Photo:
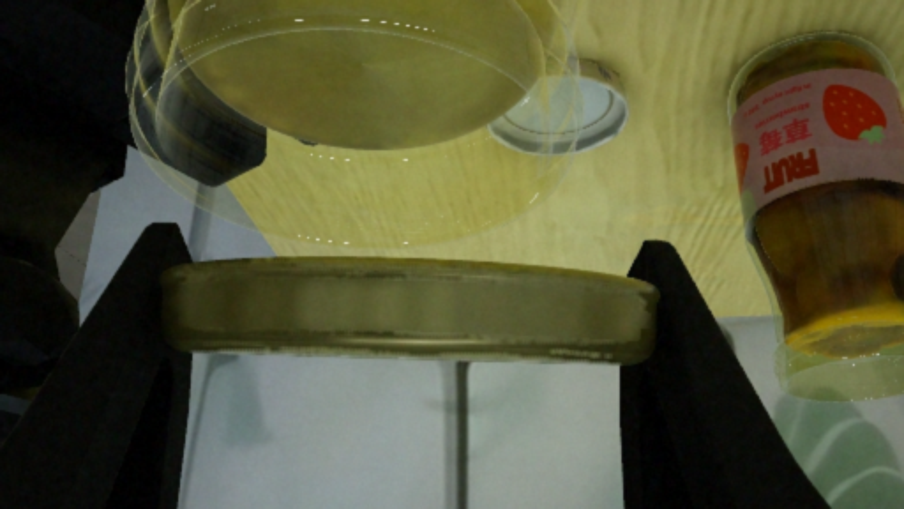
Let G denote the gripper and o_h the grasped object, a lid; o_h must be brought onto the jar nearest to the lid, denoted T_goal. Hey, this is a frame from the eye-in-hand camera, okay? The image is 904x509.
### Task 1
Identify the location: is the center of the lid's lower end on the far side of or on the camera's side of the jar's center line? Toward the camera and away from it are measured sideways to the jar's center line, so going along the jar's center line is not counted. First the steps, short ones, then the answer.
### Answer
Leading end at (412, 283), jar at (356, 160)
Gap along the axis ≈ 12.5 mm
Pushed straight on, it lands at (415, 190)
Its miss has a component of 26.8 px away from the camera
Scale that way ≈ 4.24 px/mm
Offset = 26.8 / 4.24 = 6.3 mm
=> far side

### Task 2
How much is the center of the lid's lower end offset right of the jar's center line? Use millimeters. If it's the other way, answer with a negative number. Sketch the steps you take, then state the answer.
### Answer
Leading end at (412, 283), jar at (356, 160)
Gap along the axis ≈ 12.5 mm
Pushed straight on, it lands at (415, 190)
Its miss has a component of 60.3 px right
Scale that way ≈ 8.43 px/mm
Offset = 60.3 / 8.43 = 7.2 mm
=> 7.2

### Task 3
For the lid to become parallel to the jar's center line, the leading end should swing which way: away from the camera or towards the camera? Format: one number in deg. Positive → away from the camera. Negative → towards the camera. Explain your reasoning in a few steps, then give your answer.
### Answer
If it were straight, the lid would be seen about 67° from end-on
It's seen about 85° from end-on
Its back end leans 85 - 67 = 18° away from the camera, so its leading end points towards the camera
=> 18
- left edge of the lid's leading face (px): (166, 274)
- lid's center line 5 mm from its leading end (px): (411, 326)
